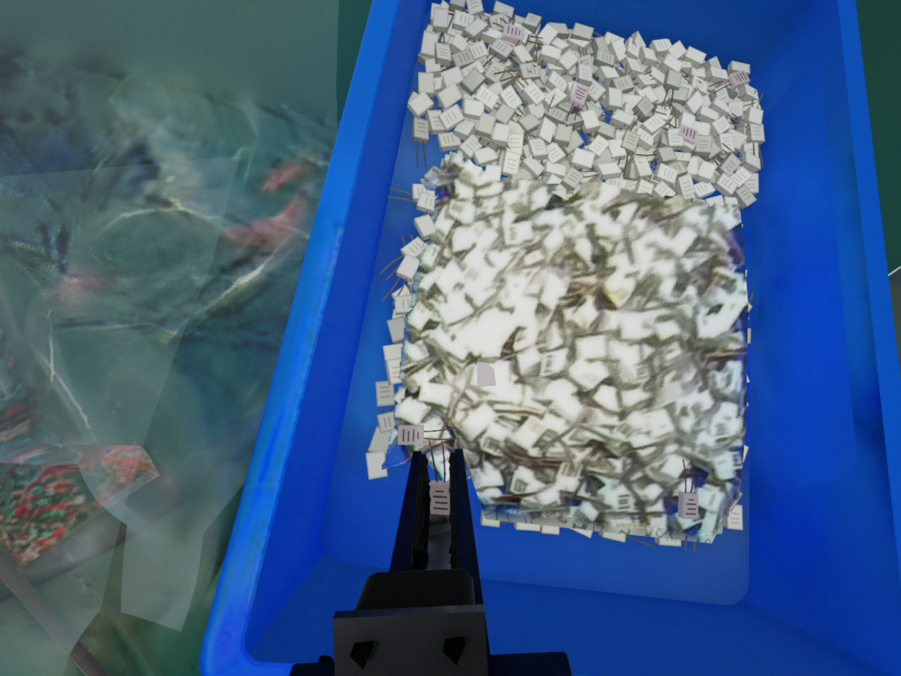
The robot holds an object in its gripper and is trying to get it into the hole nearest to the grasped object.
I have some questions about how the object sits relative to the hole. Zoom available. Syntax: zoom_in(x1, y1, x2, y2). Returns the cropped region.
zoom_in(390, 420, 500, 530)
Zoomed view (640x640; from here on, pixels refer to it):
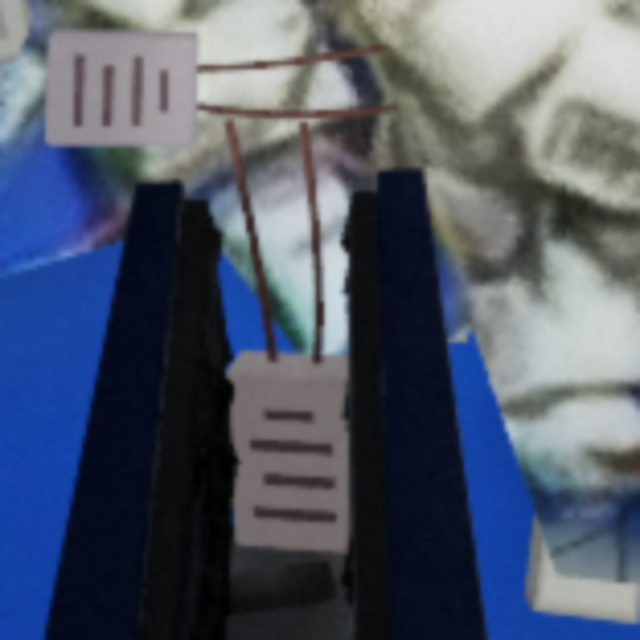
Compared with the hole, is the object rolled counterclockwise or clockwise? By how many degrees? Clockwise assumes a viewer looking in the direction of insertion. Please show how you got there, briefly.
Across its leading end, its midline runs from [241, 533] to [369, 542]
Matched to the hole, that would run from [239, 547] to [369, 529]
So it's rolled about 23° clockwise
So: 23 deg clockwise
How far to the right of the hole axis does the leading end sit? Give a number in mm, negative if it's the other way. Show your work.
Leading end at [304, 538], hole at [255, 590]
Gap along the axis ≈ 3.1 mm
Pushed straight in, it lands at [307, 575]
Its miss has a component of 53.1 px right
Scale that way ≈ 12.54 px/mm
Offset = 53.1 / 12.54 = 4.2 mm
So: 4.2
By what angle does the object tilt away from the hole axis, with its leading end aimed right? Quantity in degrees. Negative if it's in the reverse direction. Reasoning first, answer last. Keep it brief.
Leading end at [304, 538]
30 mm back along its center line: [282, 176]
If it were straight, that would be at [280, 170]
The difference has a component of 2.2 px right
At about 12.57 px/mm, that's 2.2 / 12.57 = 0.2 mm
Its back end leans asin(0.2 / 30) = 0° that way
So: 0
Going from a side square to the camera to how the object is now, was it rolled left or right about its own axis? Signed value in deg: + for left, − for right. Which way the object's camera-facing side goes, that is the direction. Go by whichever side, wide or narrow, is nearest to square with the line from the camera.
17
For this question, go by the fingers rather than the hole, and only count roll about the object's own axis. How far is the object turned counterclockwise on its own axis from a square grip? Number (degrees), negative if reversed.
-13
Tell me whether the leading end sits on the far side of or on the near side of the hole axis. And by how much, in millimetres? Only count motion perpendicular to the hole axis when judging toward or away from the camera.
1.6 mm to the far side
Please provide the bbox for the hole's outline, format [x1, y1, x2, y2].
[171, 559, 341, 623]
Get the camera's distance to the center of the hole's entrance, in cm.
20.2 cm
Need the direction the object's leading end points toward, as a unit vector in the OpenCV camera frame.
[0.06, 1.00, 0.07]
